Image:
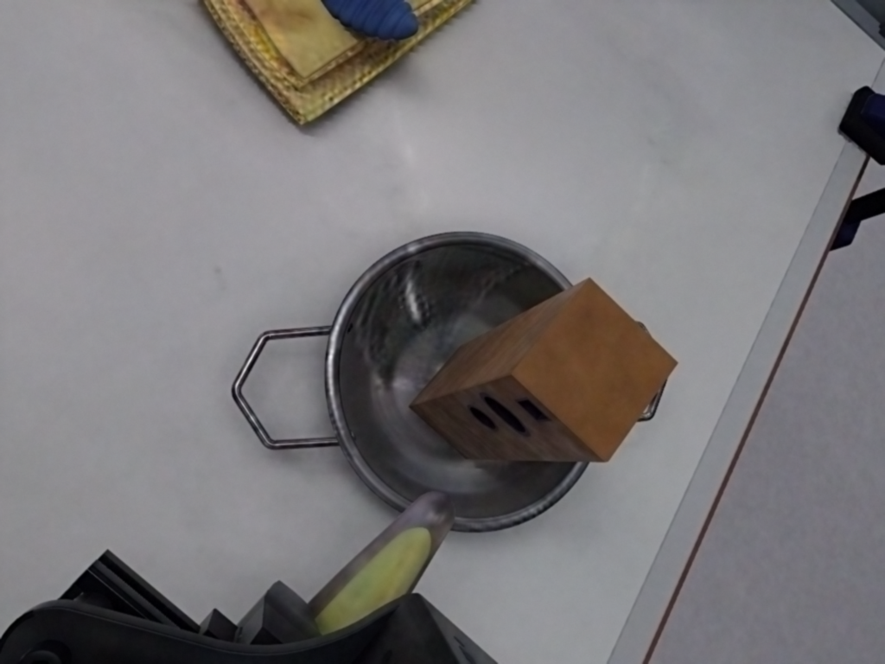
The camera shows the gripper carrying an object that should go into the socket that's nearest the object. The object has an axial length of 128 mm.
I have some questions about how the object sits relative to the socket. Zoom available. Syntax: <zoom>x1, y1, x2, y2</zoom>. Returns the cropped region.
<zoom>340, 364, 640, 664</zoom>
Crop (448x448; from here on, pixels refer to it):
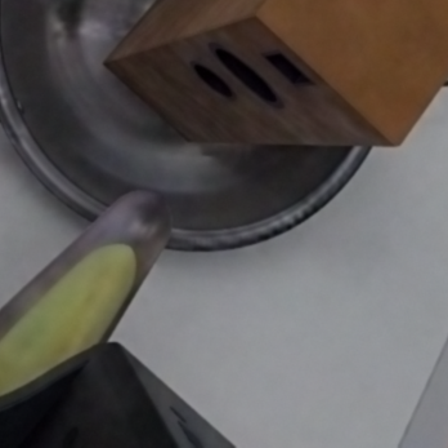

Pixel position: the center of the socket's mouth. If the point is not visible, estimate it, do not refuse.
(246, 75)

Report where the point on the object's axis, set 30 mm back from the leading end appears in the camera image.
(35, 344)

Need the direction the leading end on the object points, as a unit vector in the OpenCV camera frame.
[0.67, -0.70, 0.24]

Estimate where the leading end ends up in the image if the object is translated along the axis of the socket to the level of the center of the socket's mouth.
(251, 85)

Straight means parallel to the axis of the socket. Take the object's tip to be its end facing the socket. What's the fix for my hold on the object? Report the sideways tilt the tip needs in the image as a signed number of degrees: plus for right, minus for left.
-3°

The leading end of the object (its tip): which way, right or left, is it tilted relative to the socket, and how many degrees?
Right, 3°

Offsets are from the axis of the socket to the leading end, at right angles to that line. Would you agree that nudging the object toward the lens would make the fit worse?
No

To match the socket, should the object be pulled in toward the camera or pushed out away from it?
Pulled in

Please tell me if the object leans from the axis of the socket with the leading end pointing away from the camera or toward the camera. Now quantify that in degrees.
Toward, 4°

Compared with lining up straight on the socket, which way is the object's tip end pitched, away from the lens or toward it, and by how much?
Toward the lens, 4°
